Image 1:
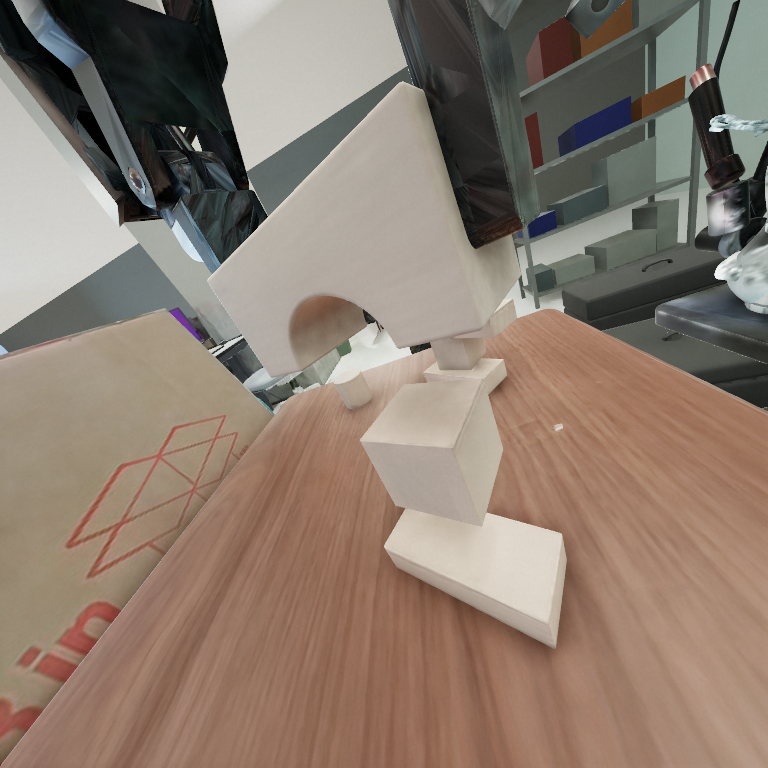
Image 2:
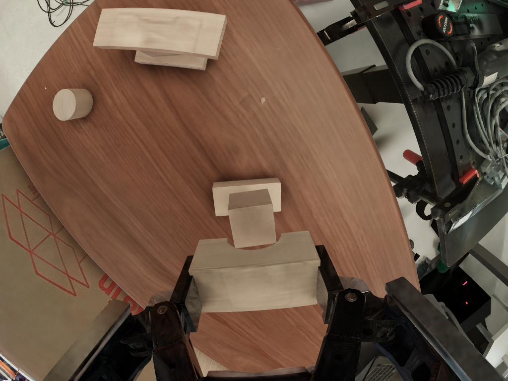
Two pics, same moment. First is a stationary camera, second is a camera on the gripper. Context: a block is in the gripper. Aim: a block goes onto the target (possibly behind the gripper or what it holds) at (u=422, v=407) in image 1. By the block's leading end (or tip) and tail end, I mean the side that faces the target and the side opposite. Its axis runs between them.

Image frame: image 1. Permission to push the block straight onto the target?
No. Swing the block's tail end 3° towards the camera, pivoting on its leading end. Shift the block 4 mm right and 4 mm away from the camera. Then push it straight on.
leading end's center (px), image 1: (377, 335)
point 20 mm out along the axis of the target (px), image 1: (397, 347)
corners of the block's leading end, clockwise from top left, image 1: (270, 379), (335, 336), (522, 275), (484, 331)
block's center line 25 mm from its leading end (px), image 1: (328, 229)
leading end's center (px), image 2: (255, 257)
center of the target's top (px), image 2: (253, 227)
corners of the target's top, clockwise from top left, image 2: (227, 209), (273, 203), (277, 243), (234, 249)
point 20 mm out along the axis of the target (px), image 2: (255, 243)
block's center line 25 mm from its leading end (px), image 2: (256, 285)
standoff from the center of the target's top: 26 mm
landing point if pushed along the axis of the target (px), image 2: (253, 234)
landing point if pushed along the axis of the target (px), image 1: (413, 418)
